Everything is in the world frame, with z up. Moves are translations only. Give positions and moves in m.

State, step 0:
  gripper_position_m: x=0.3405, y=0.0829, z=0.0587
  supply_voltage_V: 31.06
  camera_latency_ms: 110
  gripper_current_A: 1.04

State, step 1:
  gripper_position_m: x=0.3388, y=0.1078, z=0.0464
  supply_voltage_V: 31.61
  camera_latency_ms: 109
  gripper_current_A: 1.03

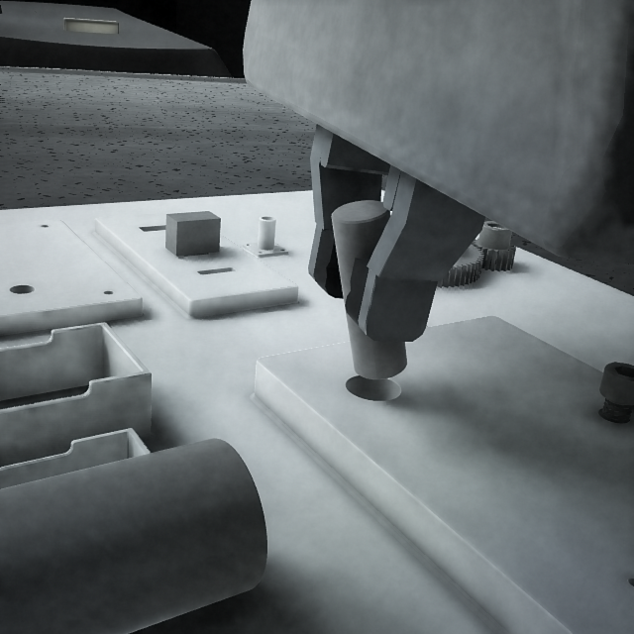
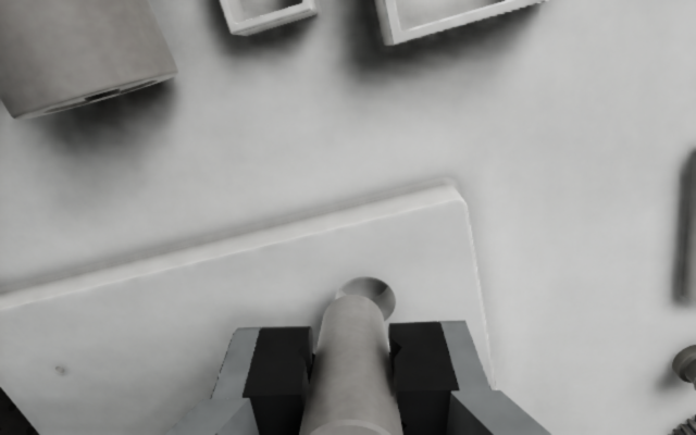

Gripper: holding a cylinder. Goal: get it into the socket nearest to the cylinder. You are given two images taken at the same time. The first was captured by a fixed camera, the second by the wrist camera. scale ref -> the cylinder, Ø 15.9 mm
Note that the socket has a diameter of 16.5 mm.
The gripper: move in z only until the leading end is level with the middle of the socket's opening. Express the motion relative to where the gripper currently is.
x=0.0000, y=0.0000, z=-0.0089
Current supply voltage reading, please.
31.61 V
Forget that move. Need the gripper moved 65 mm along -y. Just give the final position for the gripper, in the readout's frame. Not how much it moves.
x=0.3388, y=0.0428, z=0.0464
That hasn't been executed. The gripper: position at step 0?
x=0.3405, y=0.0829, z=0.0587
